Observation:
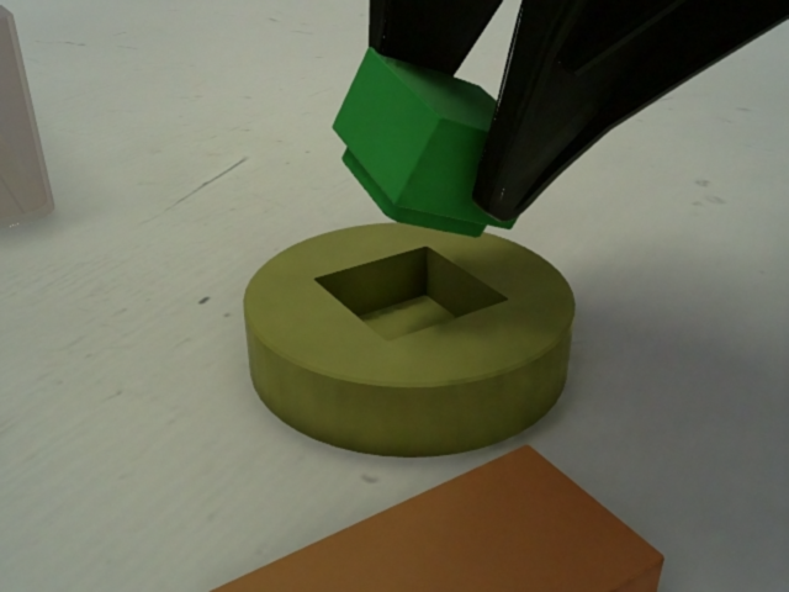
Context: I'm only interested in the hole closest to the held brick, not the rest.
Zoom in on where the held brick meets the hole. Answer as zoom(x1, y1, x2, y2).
zoom(260, 10, 680, 430)
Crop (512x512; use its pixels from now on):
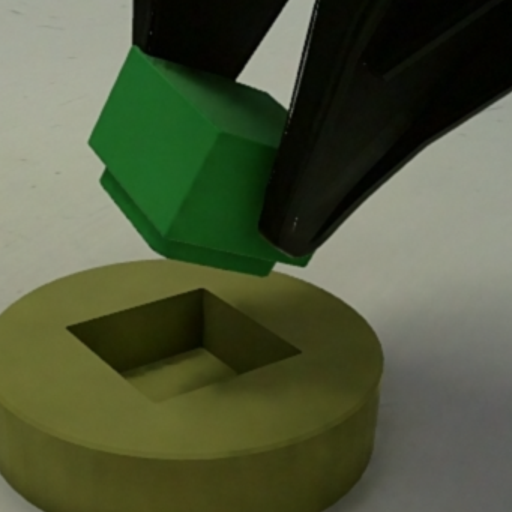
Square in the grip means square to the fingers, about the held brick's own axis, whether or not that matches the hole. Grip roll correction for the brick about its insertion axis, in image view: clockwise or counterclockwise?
counterclockwise
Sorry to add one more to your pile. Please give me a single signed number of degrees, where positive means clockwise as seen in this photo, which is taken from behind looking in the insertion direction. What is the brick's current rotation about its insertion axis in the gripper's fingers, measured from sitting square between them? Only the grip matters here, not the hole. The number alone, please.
13
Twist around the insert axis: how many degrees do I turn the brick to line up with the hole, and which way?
4°, counterclockwise
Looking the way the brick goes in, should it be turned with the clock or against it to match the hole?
Against it
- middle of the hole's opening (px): (181, 339)
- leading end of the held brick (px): (183, 228)
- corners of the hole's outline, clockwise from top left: (63, 327), (203, 287), (303, 352), (154, 404)
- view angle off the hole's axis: 61°
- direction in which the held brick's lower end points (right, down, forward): [-0.44, 0.79, 0.43]
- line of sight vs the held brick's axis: 71°
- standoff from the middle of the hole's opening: 22.7 mm
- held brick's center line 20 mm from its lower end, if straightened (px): (184, 118)
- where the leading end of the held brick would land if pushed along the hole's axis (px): (181, 339)
